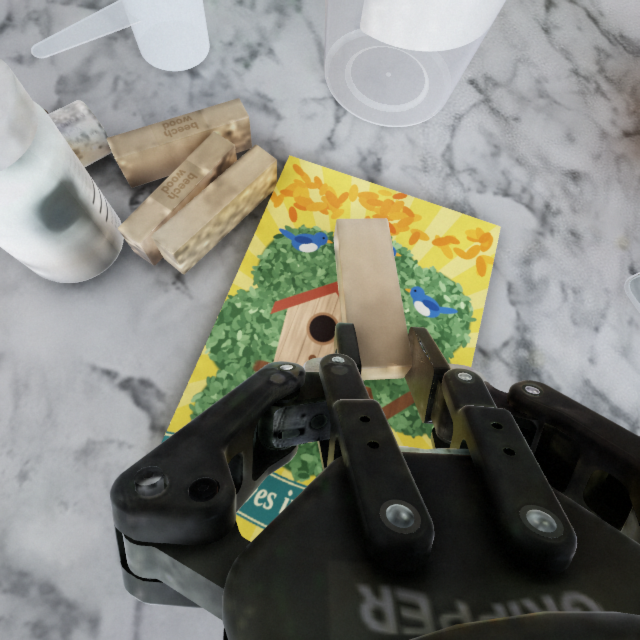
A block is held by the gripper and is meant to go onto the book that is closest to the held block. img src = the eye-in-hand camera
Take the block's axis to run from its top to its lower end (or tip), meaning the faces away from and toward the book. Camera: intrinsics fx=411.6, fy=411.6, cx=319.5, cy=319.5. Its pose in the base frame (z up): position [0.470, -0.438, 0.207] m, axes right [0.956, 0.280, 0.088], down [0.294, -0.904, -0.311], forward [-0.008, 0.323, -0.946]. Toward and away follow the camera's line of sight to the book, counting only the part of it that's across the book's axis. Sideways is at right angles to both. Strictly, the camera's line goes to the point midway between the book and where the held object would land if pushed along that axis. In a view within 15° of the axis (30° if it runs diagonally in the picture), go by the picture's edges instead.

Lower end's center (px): (365, 303)
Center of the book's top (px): (344, 343)
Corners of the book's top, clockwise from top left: (289, 153), (502, 226), (421, 605), (133, 501)
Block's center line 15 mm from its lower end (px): (371, 285)
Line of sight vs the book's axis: 17.1°
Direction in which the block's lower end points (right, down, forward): [-0.07, 0.46, 0.89]
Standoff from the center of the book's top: 22 mm
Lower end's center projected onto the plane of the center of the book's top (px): (357, 318)
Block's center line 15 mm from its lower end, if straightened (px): (372, 290)
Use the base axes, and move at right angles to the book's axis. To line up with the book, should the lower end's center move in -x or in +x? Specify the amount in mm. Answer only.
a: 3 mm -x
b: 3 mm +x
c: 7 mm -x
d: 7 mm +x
a
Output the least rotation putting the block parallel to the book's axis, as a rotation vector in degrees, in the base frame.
[8, 4, 0]
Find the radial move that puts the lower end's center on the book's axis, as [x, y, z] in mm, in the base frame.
[-2.5, -15.0, 0.0]
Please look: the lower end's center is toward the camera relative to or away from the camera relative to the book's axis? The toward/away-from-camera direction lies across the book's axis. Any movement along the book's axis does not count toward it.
Away
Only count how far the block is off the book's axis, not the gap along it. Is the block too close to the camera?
No.
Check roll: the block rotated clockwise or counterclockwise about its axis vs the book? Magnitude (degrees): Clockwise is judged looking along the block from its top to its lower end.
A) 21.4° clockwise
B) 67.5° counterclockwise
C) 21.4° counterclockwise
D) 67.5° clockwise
C
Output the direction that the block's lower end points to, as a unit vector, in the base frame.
[0.06, -0.15, -0.99]
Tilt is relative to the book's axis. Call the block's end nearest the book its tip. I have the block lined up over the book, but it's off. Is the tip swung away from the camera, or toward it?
Toward the camera.
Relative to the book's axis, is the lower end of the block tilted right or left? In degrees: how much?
Right, 5.3°
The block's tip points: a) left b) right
b
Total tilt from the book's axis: 9.1°
